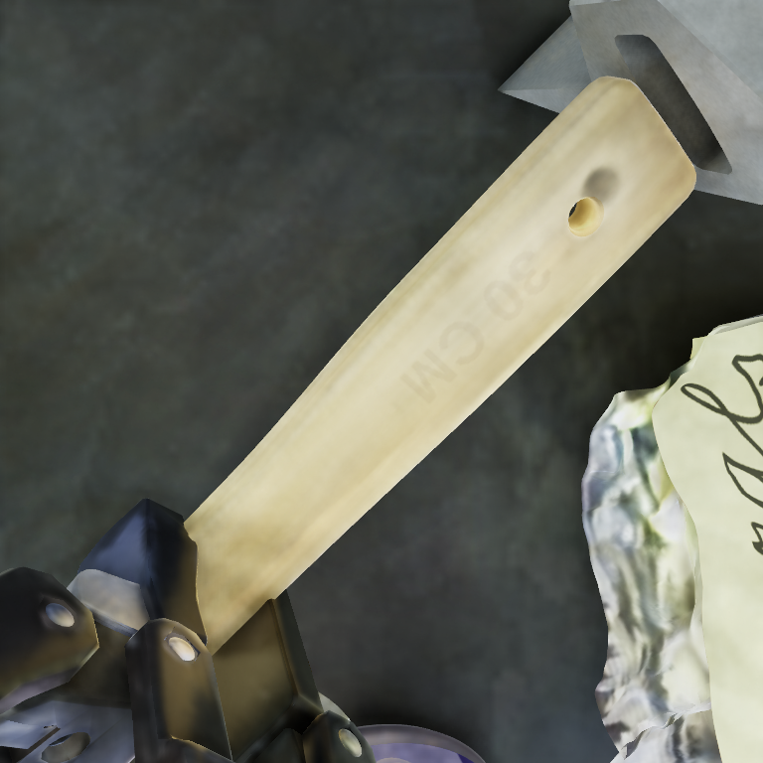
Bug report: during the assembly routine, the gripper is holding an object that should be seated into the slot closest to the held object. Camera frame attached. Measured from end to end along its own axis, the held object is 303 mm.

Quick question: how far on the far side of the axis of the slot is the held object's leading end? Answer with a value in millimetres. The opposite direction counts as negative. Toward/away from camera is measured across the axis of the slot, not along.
1.5

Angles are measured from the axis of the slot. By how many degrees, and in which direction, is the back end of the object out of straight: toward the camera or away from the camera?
4°, away from the camera

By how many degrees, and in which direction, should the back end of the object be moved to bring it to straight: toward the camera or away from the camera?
4°, toward the camera

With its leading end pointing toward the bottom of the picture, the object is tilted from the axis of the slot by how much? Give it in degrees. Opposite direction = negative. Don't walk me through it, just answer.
-1

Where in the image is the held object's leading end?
[657, 122]

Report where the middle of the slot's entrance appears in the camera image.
[673, 106]

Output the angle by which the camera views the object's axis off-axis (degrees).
72 degrees

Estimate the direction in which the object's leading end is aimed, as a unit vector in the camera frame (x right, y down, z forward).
[0.70, -0.71, -0.11]

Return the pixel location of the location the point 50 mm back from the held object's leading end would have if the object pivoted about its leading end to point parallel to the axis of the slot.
[440, 337]

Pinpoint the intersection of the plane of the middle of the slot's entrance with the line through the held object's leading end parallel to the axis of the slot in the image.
[670, 109]

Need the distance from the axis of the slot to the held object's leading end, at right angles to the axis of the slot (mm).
1.5 mm
